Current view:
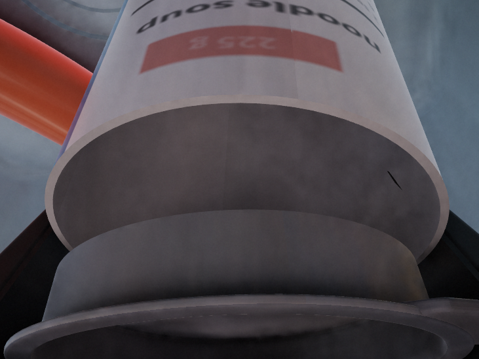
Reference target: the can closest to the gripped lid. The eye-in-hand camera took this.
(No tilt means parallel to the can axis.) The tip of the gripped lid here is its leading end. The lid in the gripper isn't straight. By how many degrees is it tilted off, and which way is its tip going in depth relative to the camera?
4°, tip toward the camera

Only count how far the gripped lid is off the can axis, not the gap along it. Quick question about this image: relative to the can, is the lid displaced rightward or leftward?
It's displaced leftward.

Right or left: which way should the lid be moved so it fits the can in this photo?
right

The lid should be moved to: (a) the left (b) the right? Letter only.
b

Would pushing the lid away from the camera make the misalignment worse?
Yes

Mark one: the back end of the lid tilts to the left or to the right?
right
